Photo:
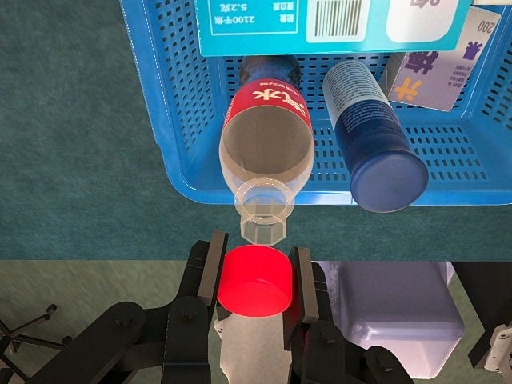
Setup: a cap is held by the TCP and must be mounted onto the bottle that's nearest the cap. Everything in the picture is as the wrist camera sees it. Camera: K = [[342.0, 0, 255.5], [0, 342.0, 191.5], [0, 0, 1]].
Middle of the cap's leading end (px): [256, 264]
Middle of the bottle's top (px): [263, 230]
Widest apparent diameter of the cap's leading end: 69 px
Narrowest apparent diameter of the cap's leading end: 41 px
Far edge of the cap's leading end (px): [255, 283]
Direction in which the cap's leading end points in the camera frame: [0.06, -0.68, 0.73]
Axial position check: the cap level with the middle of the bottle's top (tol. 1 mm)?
No
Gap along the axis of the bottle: 27.3 mm
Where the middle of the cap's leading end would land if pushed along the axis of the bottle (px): [259, 220]
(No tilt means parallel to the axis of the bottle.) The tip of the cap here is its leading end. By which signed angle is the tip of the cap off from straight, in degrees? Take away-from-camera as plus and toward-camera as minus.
-4°
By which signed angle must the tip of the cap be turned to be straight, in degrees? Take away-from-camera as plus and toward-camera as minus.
+4°
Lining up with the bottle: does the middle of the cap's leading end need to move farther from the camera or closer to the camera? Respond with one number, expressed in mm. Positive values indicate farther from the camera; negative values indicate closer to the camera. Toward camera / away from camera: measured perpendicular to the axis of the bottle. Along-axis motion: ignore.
6.8
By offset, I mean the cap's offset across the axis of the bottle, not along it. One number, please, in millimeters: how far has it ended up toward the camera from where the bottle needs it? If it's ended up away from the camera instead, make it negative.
+6.8 mm
